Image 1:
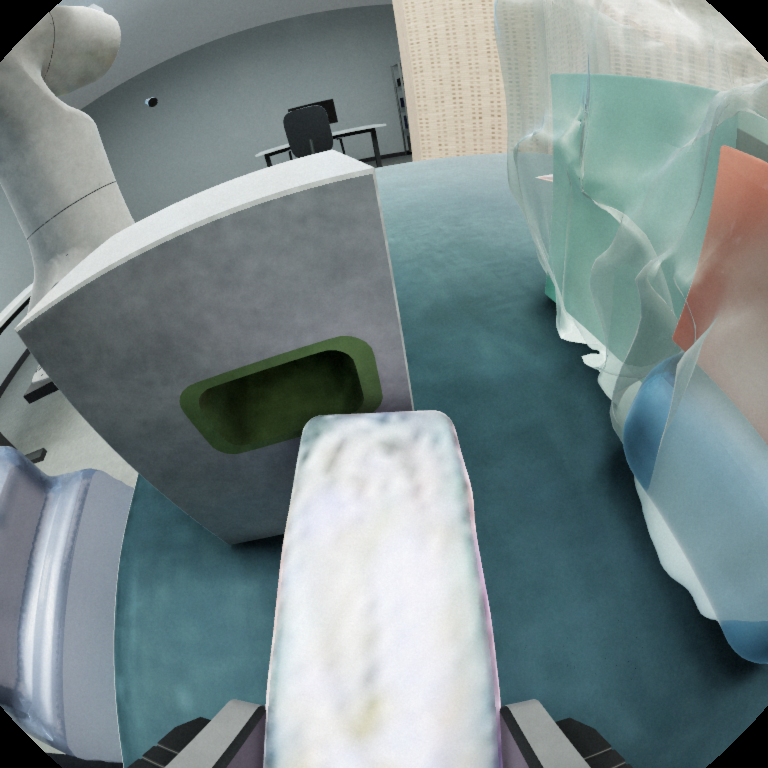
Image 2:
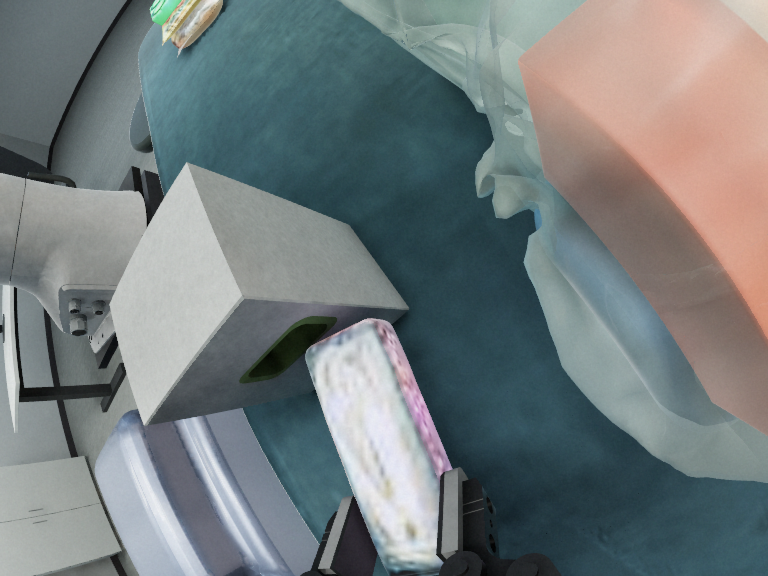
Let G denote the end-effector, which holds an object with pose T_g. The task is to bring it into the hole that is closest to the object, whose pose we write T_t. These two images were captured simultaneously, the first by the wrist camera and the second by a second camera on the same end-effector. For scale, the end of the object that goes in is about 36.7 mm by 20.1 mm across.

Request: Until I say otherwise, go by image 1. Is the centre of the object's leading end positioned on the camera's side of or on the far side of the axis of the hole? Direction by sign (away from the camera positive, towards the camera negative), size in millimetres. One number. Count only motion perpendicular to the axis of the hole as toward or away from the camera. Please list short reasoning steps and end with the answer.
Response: Image 1: leading end at [379, 430], hole at [282, 402]
Image 2: leading end at [345, 332], hole at [287, 351]
Let g be the gap along the axis, d the offset away from image 1's camera, and s the offset to the right in image 1
s ≈ 21.7 mm
In image 1 it looks 7.9 mm out along the axis: 0.69 g + 0.71 d - 0.14 s = 7.9
In image 2 it looks 4.3 mm out along the axis: 0.94 g + 0.3 d - 0.17 s = 4.3
Solving: g = 5.2 mm, d = 10.4 mm
So: 10.4

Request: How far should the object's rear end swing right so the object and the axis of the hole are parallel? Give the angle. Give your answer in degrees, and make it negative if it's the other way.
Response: 13

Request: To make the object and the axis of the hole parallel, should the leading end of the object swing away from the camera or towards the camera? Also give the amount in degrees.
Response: away, 1°

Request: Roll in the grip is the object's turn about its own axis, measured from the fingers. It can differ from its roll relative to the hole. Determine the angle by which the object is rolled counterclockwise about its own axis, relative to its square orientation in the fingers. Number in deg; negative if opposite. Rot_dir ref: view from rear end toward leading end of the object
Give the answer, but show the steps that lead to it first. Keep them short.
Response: Across its leading end, its midline runs from [316, 432] to [444, 427]
Square in the fingers, that would run from [316, 432] to [444, 427]
So it's rolled about 0°
So: 0

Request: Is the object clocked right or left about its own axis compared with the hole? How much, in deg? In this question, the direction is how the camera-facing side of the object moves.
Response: right, 7°

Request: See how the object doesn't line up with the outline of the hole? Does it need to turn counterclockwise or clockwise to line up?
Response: counterclockwise

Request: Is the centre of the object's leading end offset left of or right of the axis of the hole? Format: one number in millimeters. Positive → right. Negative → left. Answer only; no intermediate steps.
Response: 21.7

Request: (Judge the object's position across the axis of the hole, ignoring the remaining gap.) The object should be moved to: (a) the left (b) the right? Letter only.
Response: a
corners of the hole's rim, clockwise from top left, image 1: [189, 394], [349, 343], [368, 409], [231, 449]
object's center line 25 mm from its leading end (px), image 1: [381, 525]
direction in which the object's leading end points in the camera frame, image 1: [-0.02, -0.69, 0.72]
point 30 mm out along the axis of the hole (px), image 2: [324, 417]
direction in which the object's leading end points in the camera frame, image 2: [-0.36, -0.89, 0.28]
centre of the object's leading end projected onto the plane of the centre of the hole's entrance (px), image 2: [338, 321]
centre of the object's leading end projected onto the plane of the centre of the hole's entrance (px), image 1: [374, 414]

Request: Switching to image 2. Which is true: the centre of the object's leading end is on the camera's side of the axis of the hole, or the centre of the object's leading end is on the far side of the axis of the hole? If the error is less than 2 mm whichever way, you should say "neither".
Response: neither

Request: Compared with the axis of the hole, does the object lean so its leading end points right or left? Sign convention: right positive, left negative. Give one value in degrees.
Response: 11
